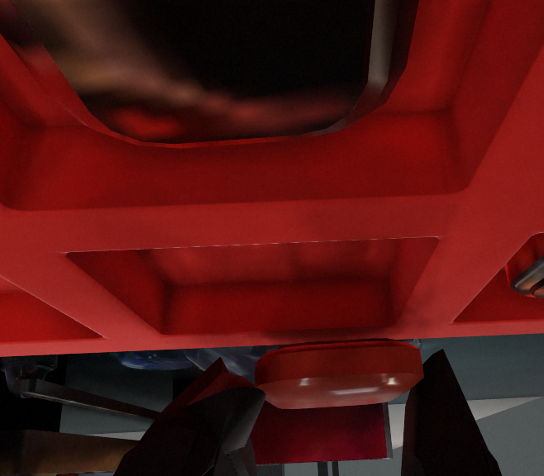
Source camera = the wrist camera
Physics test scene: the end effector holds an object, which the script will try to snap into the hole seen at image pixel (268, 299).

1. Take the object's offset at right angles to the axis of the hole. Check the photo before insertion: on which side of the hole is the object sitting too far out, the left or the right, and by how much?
The right, 12.0 mm

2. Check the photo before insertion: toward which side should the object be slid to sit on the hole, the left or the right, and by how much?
The left, 12.0 mm

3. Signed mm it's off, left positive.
-12.0 mm

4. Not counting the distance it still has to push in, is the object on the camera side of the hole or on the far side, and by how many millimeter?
On the far side, 23.4 mm.
